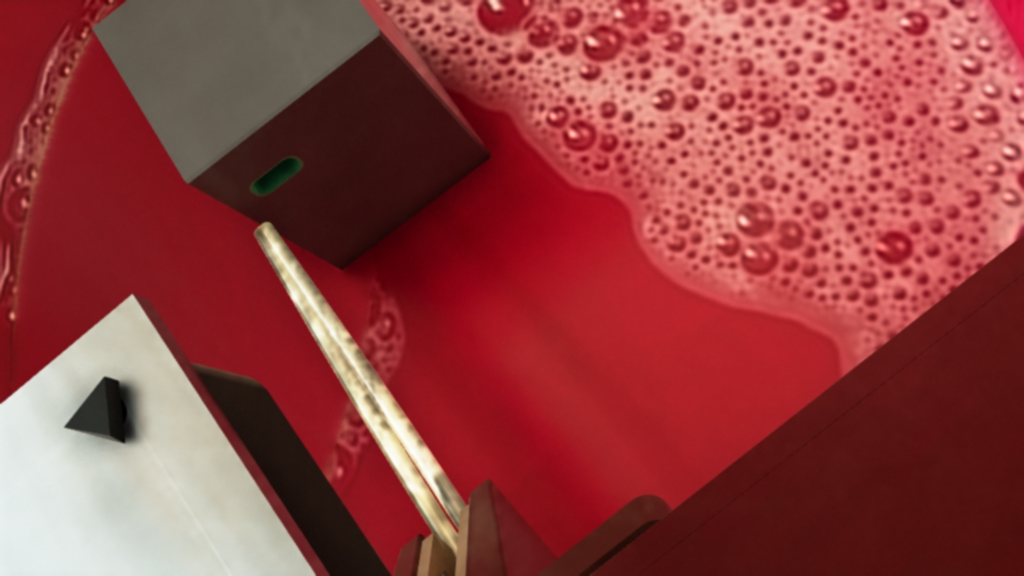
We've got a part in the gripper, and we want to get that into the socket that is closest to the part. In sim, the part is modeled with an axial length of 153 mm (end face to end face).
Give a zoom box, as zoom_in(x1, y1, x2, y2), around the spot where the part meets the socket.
zoom_in(50, 60, 360, 370)
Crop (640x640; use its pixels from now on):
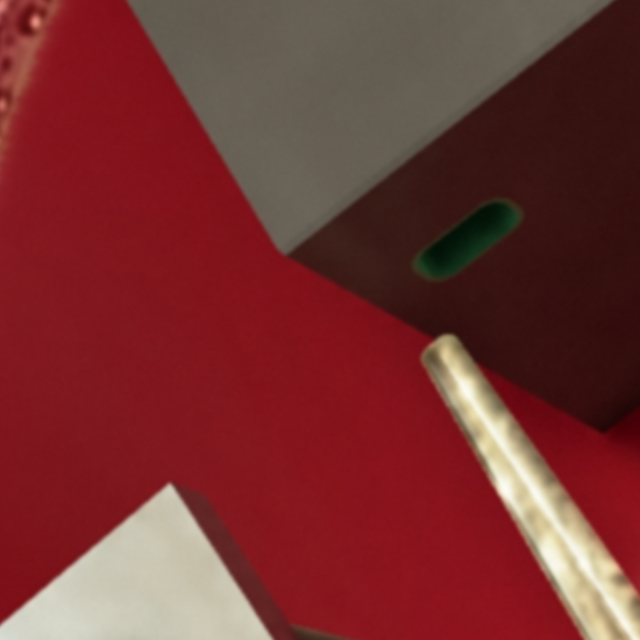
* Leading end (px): [436, 344]
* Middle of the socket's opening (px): [468, 240]
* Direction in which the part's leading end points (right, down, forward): [-0.54, -0.72, 0.43]
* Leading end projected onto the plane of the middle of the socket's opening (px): [407, 299]
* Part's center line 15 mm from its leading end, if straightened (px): [532, 499]
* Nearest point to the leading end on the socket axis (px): [497, 285]
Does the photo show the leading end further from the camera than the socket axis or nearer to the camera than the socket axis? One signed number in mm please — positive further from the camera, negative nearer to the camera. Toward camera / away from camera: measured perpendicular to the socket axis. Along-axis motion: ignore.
+3.0
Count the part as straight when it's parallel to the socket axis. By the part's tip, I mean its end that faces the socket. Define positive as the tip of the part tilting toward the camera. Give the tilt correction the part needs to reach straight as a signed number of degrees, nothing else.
7
